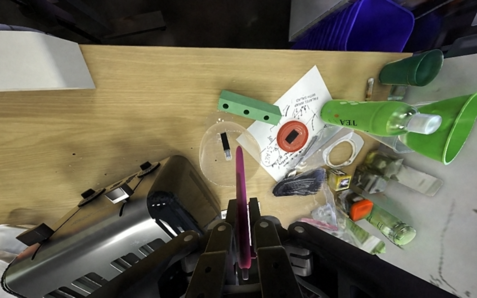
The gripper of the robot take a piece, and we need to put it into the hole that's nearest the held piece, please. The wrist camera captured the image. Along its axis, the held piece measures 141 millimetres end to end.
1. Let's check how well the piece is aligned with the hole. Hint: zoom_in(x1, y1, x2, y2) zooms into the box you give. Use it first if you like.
zoom_in(190, 90, 290, 190)
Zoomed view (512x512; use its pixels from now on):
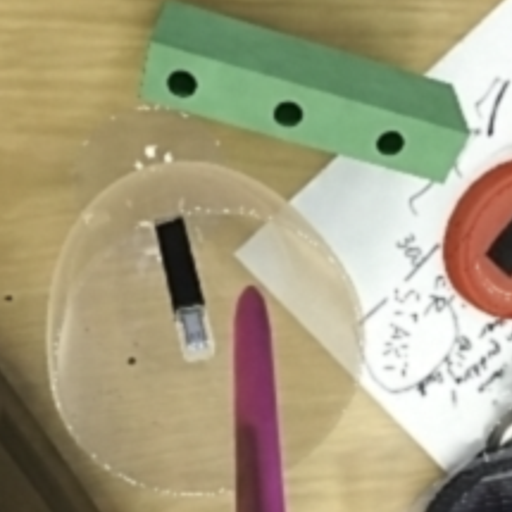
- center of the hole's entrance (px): (288, 114)
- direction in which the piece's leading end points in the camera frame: [-0.03, -0.65, 0.76]
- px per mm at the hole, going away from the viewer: 2.3
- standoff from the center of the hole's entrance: 112 mm
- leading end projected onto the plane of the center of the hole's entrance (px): (266, 108)
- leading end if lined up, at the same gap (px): (281, 294)
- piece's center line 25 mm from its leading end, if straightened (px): (245, 349)

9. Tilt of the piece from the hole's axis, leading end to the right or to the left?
left

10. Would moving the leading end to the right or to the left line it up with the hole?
right

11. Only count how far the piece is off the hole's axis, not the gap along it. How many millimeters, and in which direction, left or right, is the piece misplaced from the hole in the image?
9 mm, left

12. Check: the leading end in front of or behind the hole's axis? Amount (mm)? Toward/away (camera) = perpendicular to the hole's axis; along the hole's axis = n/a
2 mm in front
